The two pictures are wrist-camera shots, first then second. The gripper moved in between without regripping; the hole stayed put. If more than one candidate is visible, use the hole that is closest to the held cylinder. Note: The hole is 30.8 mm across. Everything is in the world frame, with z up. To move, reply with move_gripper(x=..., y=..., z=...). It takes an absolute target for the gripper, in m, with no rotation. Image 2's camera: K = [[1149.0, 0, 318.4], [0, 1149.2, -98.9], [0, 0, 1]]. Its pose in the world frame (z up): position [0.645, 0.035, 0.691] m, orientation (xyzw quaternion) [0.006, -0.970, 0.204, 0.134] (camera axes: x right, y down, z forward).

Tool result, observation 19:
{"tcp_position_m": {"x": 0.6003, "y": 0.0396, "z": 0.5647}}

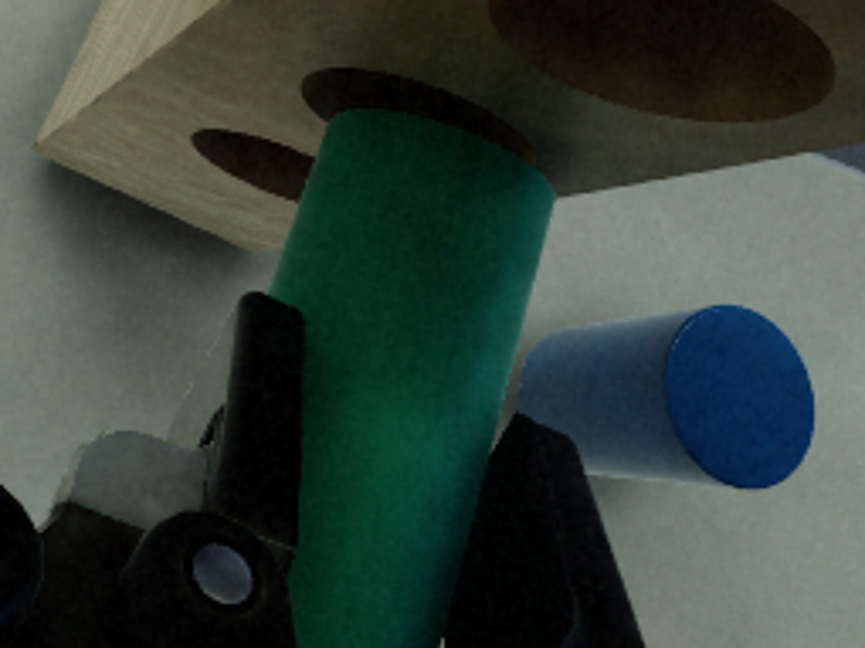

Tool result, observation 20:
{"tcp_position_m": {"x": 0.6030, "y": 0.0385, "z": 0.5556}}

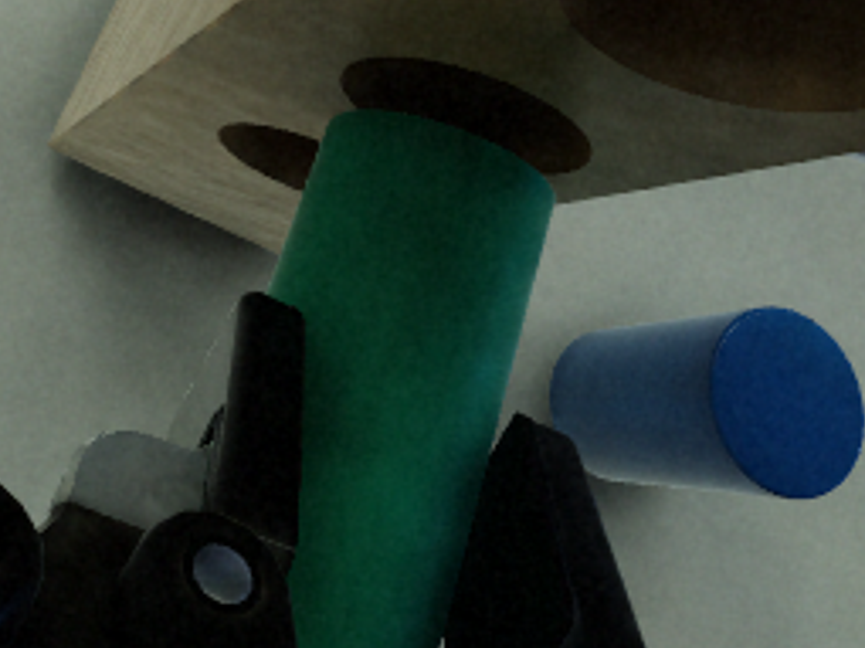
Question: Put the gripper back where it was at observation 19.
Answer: move_gripper(x=0.6003, y=0.0396, z=0.5647)
